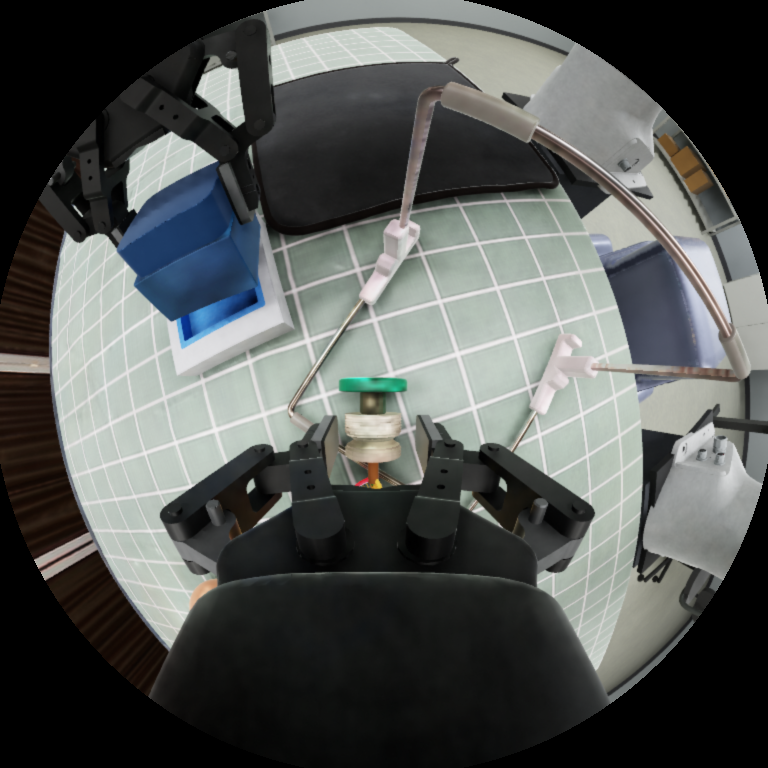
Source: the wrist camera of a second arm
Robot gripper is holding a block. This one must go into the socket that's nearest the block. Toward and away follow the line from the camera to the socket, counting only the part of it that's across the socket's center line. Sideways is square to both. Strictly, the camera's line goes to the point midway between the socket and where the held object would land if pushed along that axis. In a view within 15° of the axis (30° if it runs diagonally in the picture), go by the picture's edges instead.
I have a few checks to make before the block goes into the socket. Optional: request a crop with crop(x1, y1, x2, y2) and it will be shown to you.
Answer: crop(60, 110, 320, 370)
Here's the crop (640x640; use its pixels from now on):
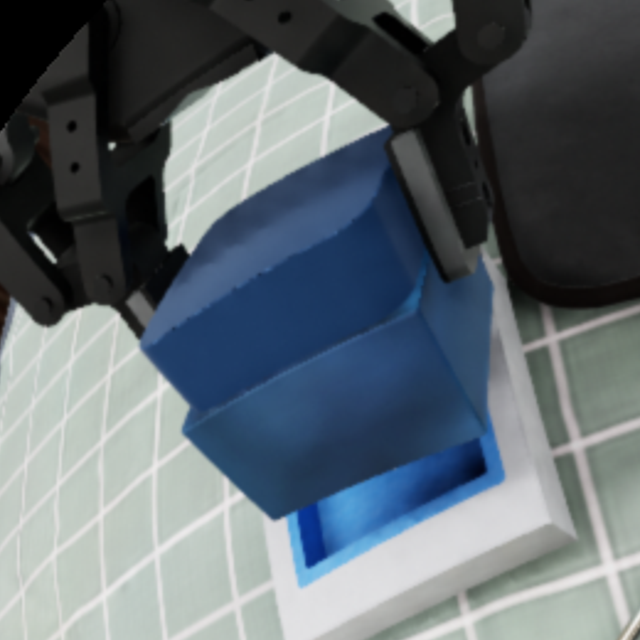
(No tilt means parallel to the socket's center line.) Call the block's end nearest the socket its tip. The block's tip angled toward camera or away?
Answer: toward
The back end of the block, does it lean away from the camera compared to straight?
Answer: Yes
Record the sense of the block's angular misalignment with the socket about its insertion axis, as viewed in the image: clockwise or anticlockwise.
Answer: clockwise
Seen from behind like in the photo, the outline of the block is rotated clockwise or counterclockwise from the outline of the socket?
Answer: clockwise
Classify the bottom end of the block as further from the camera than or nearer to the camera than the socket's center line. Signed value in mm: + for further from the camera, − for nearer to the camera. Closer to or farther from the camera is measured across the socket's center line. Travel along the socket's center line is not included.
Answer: -10
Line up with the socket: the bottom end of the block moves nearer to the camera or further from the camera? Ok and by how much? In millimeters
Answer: 10 mm further
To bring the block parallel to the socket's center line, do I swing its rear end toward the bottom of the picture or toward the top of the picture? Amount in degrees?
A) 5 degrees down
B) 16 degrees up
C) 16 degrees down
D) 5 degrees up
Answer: C
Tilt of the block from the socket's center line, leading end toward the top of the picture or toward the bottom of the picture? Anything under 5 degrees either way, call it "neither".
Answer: down
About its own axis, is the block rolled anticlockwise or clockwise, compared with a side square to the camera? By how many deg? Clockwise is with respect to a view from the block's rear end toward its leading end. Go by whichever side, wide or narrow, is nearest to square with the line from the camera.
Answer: 27 degrees clockwise
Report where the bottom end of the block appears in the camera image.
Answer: (383, 391)
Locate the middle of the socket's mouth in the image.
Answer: (371, 424)
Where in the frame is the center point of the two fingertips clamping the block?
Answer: (332, 314)
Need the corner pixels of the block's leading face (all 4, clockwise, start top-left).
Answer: (311, 362), (494, 285), (488, 435), (272, 523)
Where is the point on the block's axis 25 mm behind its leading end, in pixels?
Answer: (339, 324)
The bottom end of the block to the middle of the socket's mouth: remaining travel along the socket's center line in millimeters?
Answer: 14 mm
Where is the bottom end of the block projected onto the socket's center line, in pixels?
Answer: (344, 407)
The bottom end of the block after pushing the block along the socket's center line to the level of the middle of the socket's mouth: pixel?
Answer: (409, 409)
